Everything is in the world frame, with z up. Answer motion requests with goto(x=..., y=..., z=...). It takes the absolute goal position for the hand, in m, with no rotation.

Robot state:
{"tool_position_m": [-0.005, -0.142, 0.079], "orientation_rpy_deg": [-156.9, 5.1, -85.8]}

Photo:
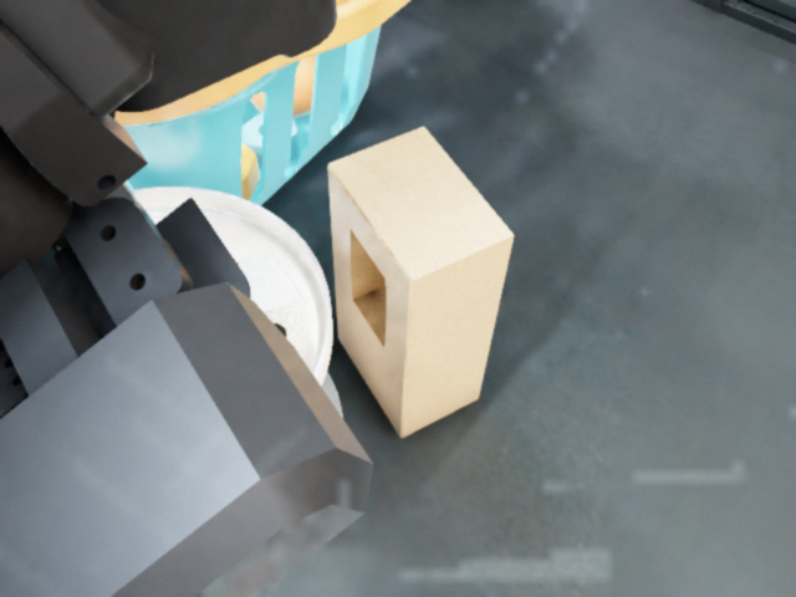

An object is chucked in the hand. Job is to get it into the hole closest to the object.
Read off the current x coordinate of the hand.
-0.005 m
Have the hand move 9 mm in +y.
goto(x=-0.005, y=-0.133, z=0.079)
